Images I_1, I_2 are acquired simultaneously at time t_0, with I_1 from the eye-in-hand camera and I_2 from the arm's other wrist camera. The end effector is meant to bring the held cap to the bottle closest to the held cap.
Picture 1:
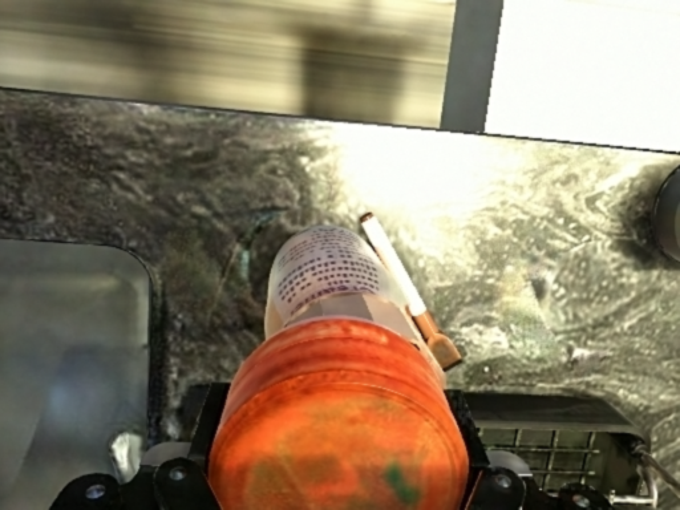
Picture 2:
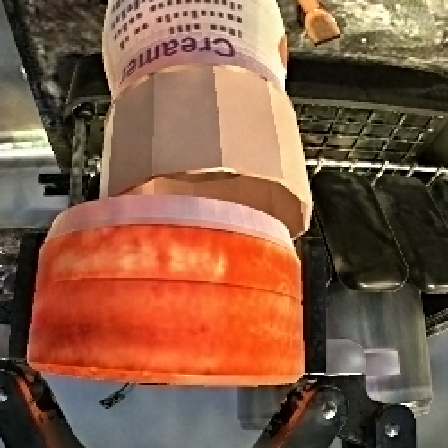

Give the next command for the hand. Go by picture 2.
Tilt the held cap's back end 3° right and 8° closer to the camera, pivoting on its leading end. Move the held cap 10.2 mm right and 7.4 mm farther from the camera. Then slide it straight on.
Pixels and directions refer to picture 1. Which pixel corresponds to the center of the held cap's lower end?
[335, 401]
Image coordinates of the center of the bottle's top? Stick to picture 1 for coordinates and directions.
[360, 410]
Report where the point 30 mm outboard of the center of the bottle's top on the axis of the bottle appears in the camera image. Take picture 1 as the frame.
[374, 461]
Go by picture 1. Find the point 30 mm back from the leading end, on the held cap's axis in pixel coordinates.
[337, 466]
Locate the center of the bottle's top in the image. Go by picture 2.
[205, 226]
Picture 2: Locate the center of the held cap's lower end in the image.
[170, 238]
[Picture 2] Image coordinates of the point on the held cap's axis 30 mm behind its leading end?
[165, 347]
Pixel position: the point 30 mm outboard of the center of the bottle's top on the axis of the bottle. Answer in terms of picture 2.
[209, 325]
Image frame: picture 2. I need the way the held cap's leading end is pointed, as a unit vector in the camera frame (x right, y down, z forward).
[0.05, -0.97, 0.25]
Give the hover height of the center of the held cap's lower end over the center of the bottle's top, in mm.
7.0 mm
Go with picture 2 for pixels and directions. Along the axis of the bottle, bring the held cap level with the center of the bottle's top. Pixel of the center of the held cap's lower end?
[170, 216]
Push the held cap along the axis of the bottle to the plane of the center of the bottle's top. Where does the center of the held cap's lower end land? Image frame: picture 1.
[333, 391]
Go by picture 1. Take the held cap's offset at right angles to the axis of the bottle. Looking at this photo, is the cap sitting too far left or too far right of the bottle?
It's sitting too far left.
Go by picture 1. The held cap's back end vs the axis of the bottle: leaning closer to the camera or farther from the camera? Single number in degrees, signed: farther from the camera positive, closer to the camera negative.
7
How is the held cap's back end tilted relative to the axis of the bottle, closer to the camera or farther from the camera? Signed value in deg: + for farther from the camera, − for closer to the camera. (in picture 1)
7
